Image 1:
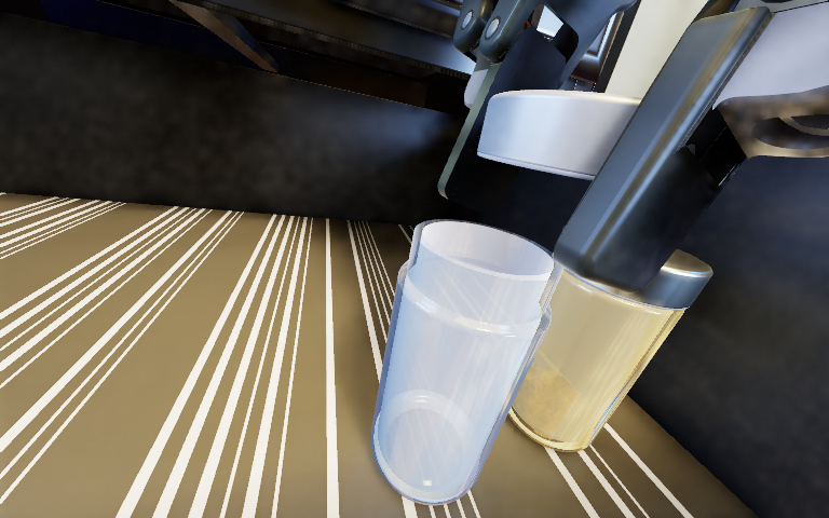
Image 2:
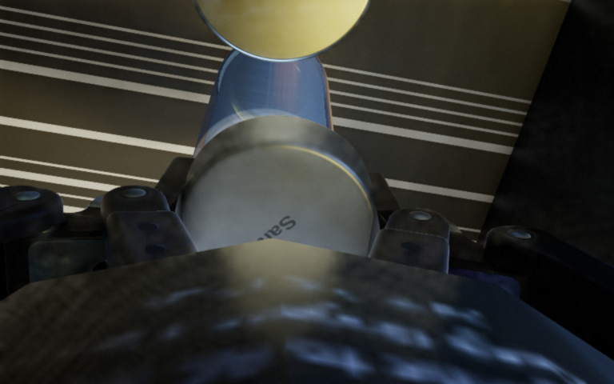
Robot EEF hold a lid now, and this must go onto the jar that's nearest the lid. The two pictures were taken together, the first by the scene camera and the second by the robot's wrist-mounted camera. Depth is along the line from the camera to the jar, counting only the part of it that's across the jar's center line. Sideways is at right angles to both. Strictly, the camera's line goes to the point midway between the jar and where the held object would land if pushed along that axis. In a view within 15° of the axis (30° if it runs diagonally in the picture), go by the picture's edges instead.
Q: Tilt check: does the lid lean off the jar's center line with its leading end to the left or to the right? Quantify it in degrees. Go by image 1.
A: 1° right
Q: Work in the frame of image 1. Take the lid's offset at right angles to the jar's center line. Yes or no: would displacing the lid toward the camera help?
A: Yes
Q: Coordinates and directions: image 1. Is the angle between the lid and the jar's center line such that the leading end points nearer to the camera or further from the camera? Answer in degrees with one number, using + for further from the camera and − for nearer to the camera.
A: +1
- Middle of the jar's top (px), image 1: (474, 280)
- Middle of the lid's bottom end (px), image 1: (566, 170)
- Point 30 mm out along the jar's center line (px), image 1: (507, 172)
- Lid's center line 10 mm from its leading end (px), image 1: (583, 125)
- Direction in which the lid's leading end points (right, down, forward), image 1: [-0.15, 0.90, 0.42]
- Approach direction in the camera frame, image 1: [-0.17, 0.89, 0.41]
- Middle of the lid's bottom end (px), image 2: (279, 198)
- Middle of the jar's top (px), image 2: (264, 180)
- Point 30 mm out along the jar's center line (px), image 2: (259, 239)
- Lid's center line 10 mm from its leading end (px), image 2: (277, 222)
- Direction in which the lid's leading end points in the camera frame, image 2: [-0.01, -0.53, 0.85]
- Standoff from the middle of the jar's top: 32.8 mm
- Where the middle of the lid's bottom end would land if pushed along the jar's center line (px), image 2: (281, 138)
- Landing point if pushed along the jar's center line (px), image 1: (521, 285)
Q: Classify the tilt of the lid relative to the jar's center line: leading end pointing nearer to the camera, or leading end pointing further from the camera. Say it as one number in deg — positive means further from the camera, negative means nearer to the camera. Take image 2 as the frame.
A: -1
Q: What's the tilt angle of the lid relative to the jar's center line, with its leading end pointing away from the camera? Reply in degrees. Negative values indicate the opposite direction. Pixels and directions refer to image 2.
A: -1
